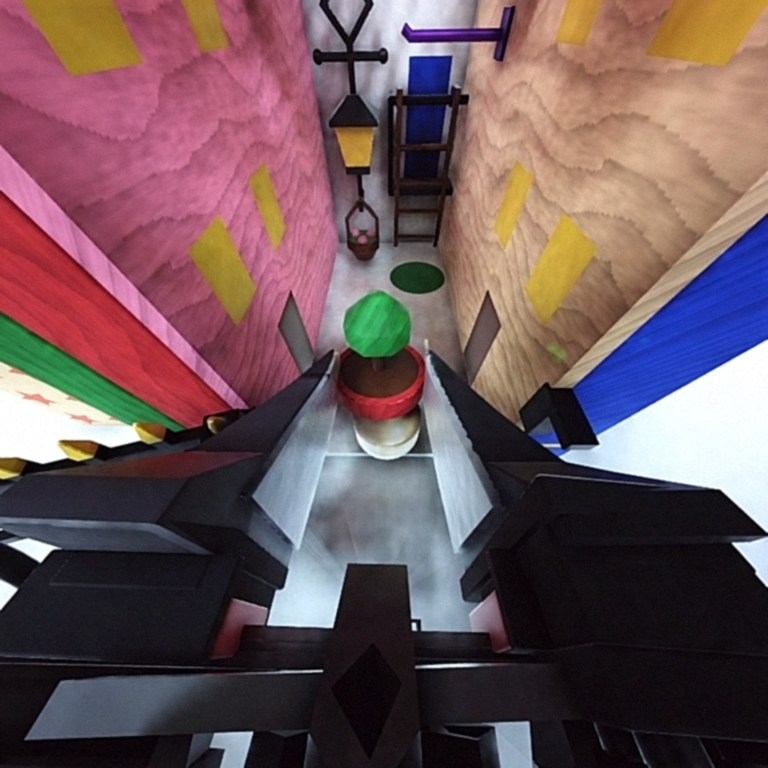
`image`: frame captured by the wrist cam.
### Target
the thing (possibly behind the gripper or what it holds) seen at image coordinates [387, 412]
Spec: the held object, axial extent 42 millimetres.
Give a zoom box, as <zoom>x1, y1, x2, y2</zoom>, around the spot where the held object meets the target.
<zoom>290, 270, 510, 490</zoom>
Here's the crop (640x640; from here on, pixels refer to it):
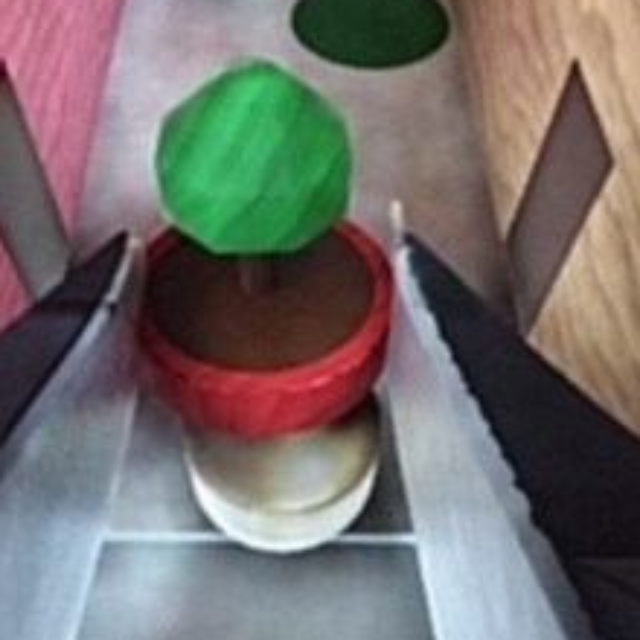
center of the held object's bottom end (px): x=263, y=331
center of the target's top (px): x=282, y=413
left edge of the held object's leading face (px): x=137, y=334
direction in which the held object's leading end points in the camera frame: [0.02, 0.66, 0.75]
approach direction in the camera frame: [0.01, 0.56, 0.83]
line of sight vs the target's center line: 28°
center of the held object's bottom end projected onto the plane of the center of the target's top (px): x=263, y=348
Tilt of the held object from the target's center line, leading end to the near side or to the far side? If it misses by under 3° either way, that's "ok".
near side
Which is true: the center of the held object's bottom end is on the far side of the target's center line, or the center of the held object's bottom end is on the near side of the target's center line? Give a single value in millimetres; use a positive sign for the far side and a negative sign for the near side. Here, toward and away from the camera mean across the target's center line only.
11.5
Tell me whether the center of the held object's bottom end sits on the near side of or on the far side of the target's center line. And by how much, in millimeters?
far side, 11.5 mm
